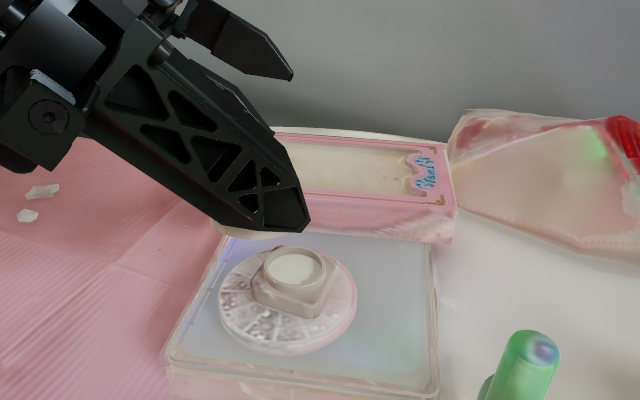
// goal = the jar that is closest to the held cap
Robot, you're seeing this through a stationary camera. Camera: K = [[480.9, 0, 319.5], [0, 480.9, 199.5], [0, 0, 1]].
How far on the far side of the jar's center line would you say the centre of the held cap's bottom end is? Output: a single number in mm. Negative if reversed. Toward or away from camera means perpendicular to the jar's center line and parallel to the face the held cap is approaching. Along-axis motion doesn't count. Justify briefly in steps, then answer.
Bottom at (253, 220), jar at (295, 264)
Gap along the axis ≈ 30.5 mm
Pushed straight on, it lands at (258, 283)
Its miss has a component of 15.9 px closer to the camera
Scale that way ≈ 1.72 px/mm
Offset = 15.9 / 1.72 = 9.2 mm
So: -9.2

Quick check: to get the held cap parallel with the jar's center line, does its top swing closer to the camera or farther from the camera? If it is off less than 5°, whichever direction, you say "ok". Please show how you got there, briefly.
Bottom at (253, 220)
10 mm back along its center line: (253, 193)
If it were straight, that would be at (251, 196)
The difference has a component of 3.1 px farther from the camera
At about 1.6 px/mm, that's 3.1 / 1.6 = 1.9 mm
Its top leans asin(1.9 / 10) = 11° that way, so its bottom points closer to the camera
So: Closer

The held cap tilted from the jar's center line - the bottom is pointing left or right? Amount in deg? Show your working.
Bottom at (253, 220)
10 mm back along its center line: (253, 193)
If it were straight, that would be at (251, 196)
The difference has a component of 2.1 px right
At about 2.93 px/mm, that's 2.1 / 2.93 = 0.7 mm
Its top leans asin(0.7 / 10) = 4° that way, so its bottom points left
So: Left, 4°

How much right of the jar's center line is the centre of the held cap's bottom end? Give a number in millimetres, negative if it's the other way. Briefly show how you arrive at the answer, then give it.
Bottom at (253, 220), jar at (295, 264)
Gap along the axis ≈ 30.5 mm
Pushed straight on, it lands at (258, 283)
Its miss has a component of 37.7 px left
Scale that way ≈ 2.52 px/mm
Offset = 37.7 / 2.52 = 15.0 mm
So: -15.0

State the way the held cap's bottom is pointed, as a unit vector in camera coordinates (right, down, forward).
[-0.07, 0.92, 0.38]

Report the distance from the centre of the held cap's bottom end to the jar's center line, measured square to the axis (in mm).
17.6 mm

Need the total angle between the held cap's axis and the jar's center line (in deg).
12°
